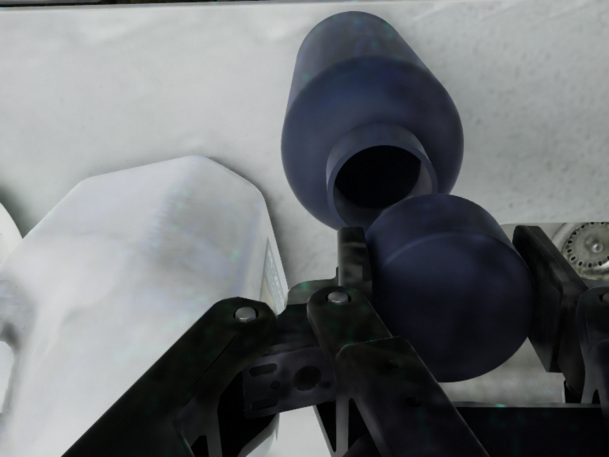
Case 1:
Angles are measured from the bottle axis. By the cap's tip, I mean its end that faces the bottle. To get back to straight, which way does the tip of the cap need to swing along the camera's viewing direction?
Toward the camera
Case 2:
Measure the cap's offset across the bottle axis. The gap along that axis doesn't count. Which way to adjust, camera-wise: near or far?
Near.
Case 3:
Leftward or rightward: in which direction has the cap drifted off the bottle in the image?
Rightward
